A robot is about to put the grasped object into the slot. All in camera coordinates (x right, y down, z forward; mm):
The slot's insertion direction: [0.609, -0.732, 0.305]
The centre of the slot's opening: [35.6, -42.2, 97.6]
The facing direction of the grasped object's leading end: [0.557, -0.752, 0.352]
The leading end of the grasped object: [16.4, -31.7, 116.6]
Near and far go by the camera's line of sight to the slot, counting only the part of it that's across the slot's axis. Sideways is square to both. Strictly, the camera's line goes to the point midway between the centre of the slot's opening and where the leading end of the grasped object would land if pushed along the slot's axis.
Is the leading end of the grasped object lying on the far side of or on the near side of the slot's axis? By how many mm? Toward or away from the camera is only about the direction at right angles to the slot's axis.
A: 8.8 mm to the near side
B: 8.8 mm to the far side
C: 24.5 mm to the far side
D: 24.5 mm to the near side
C
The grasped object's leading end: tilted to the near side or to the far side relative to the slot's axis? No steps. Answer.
far side
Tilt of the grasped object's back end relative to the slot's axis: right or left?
right
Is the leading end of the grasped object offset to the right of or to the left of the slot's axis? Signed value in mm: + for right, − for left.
-7.0
